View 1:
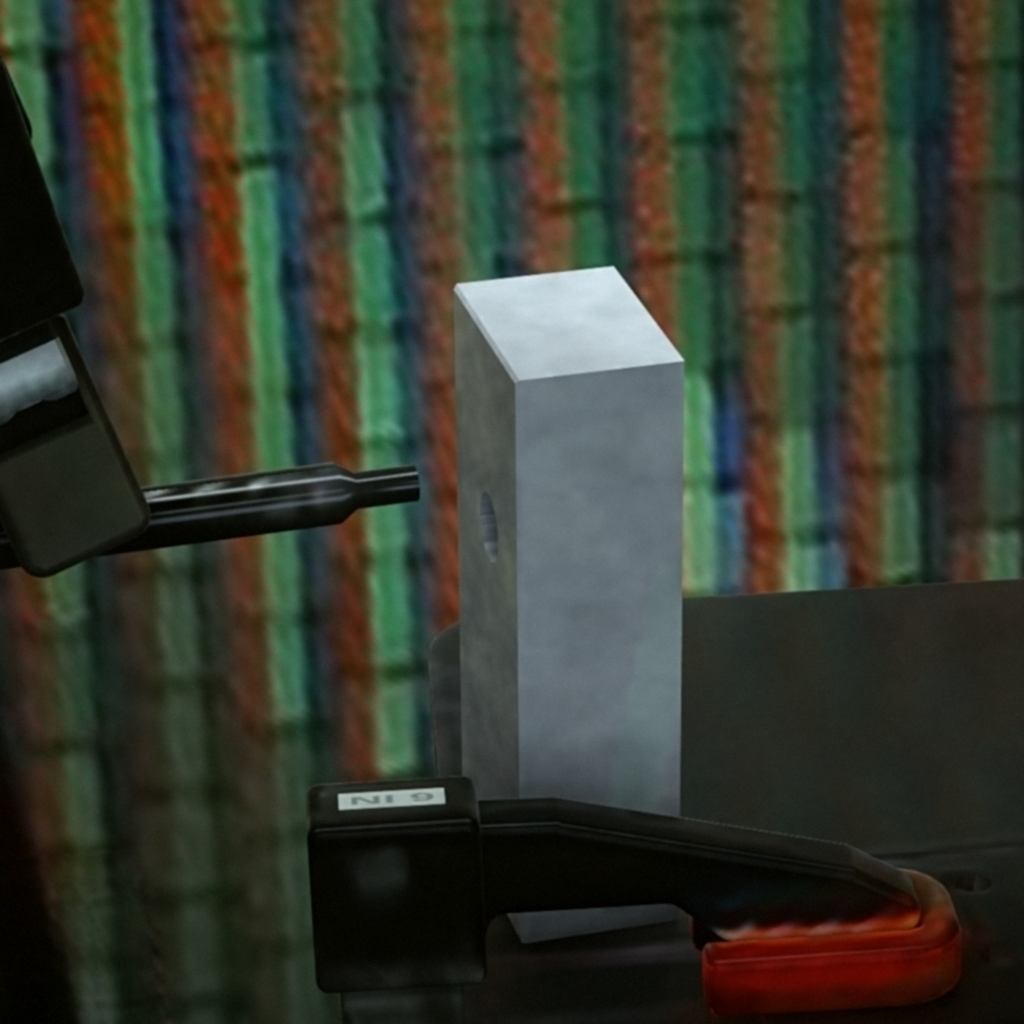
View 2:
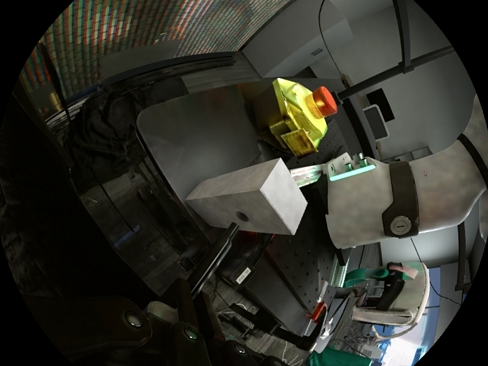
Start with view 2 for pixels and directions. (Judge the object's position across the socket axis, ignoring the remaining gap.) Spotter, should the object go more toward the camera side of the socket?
No
